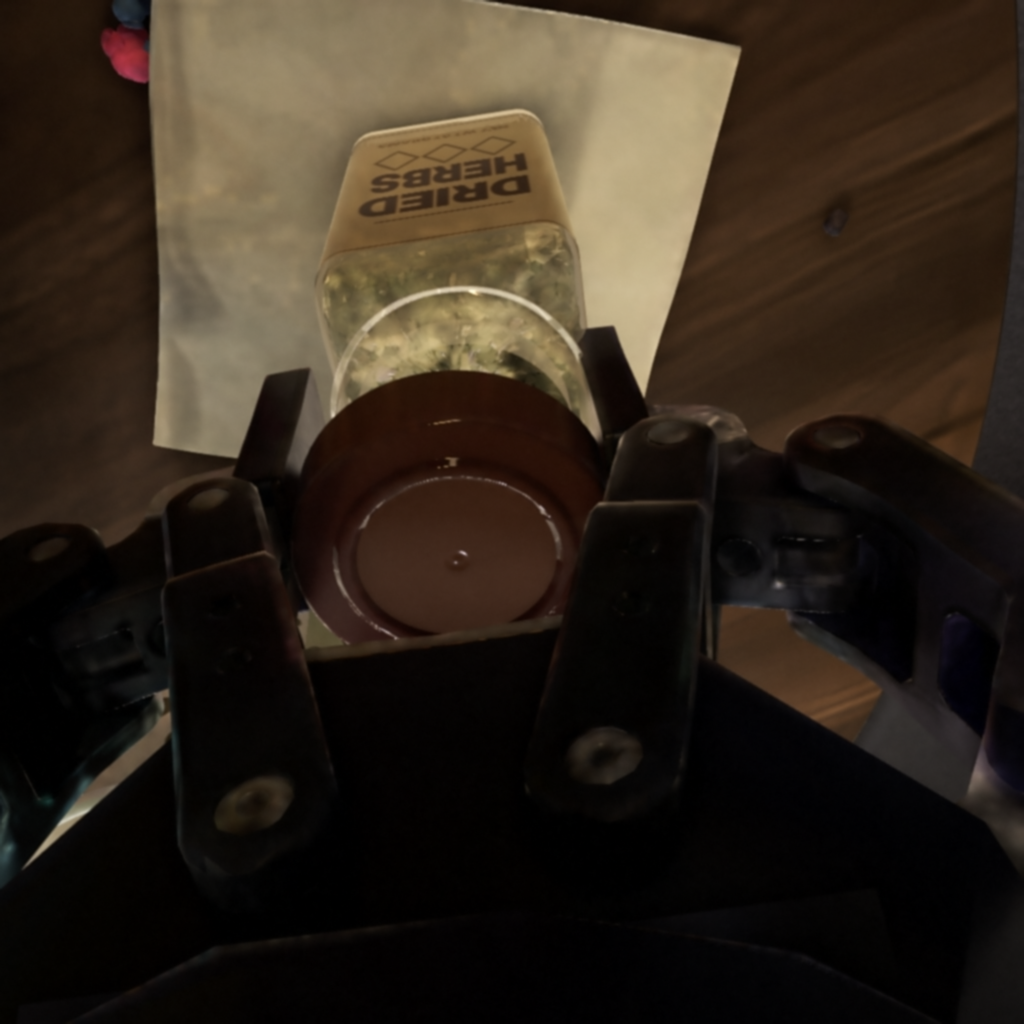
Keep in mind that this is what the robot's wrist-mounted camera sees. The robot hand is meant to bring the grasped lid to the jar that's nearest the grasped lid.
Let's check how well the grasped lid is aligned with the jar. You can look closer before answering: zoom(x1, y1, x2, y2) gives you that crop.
zoom(190, 240, 660, 710)
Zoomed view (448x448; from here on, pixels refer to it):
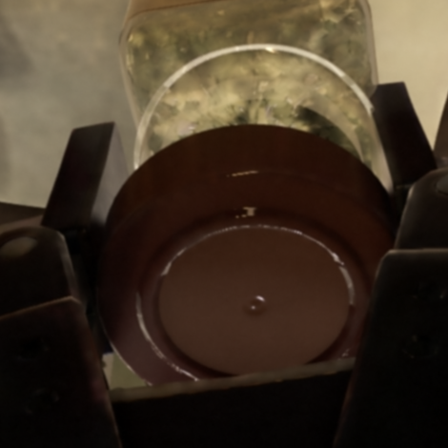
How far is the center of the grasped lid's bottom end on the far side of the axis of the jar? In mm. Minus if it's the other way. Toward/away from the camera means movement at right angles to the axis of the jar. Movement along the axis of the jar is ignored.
7
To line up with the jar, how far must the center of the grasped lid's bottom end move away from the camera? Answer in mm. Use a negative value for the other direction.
-7
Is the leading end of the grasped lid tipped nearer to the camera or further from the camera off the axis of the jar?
nearer
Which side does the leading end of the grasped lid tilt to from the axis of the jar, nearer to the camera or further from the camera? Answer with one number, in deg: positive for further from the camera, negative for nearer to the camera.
-2
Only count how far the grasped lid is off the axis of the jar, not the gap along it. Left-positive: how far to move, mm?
-1 mm
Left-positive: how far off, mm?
1 mm
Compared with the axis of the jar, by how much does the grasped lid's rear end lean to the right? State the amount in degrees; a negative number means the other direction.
1
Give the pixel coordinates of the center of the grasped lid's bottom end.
(253, 254)
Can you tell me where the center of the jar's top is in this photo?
(262, 195)
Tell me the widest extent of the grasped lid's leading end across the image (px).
299 px
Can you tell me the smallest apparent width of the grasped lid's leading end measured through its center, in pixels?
240 px
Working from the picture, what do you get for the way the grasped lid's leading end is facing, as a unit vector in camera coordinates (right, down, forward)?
[-0.06, -0.59, 0.80]
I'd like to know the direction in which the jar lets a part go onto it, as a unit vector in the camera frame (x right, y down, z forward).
[-0.05, -0.56, 0.83]
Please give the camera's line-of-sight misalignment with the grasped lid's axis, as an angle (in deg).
36°
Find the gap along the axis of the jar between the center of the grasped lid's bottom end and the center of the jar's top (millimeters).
5 mm
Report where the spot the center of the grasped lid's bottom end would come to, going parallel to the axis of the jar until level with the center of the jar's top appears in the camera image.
(253, 236)
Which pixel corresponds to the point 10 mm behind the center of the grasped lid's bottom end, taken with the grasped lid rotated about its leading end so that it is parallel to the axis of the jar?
(254, 293)
